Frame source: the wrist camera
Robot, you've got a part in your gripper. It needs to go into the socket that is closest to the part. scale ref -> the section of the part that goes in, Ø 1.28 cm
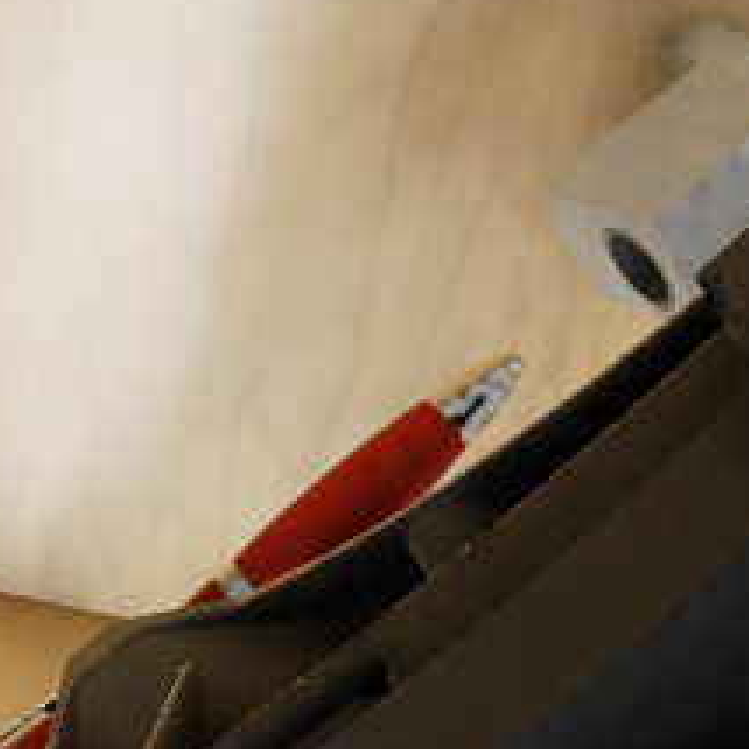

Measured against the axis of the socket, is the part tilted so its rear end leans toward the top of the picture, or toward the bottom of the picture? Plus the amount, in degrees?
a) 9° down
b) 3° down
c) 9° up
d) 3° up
b

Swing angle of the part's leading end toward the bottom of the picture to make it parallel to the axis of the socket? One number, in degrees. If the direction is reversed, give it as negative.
3
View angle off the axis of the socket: 69°
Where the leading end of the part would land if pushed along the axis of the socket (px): [626, 267]
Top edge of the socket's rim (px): [611, 236]
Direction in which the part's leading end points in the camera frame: [0.75, -0.65, 0.14]
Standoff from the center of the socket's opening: 23 mm

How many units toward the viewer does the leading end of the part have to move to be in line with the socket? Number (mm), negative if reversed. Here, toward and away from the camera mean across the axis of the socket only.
3

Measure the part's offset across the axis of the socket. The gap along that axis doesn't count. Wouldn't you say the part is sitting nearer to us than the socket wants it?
No
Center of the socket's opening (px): [639, 269]
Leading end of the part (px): [518, 357]
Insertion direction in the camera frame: [0.78, -0.60, 0.15]
